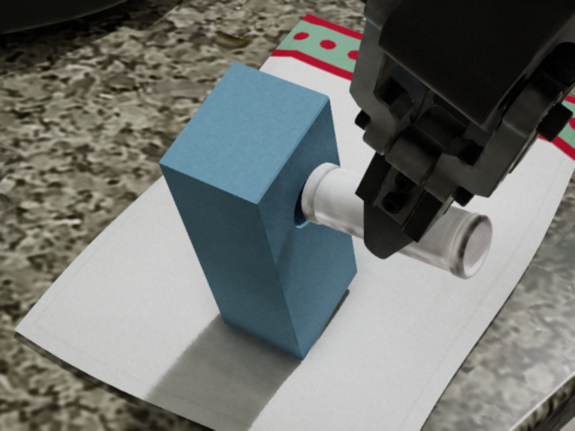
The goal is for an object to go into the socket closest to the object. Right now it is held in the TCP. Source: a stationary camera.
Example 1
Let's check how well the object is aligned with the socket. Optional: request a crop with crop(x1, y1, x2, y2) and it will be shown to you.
crop(220, 0, 560, 340)
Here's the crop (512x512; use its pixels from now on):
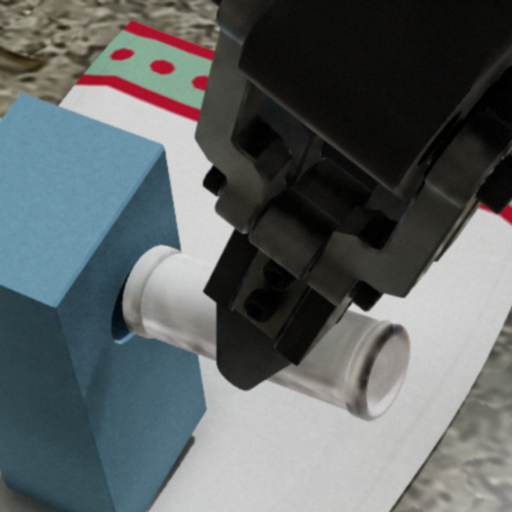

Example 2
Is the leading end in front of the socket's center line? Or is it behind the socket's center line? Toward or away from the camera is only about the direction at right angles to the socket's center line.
In front

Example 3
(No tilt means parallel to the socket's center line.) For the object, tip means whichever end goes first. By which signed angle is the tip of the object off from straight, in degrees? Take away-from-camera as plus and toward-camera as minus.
+10.5°

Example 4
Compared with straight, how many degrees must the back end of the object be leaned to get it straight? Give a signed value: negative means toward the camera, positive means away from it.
+10.5°
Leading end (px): [148, 289]
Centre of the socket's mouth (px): [136, 298]
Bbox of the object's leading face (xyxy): [120, 244, 175, 333]
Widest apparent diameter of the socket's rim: 97 px
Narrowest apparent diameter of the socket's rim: 35 px
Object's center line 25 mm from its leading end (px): [255, 327]
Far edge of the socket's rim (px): [152, 304]
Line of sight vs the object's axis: 58.6°
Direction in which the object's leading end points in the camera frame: [-0.79, -0.30, 0.54]
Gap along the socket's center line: 0.0029 m
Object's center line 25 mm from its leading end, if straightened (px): [261, 335]
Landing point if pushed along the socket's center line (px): [135, 283]
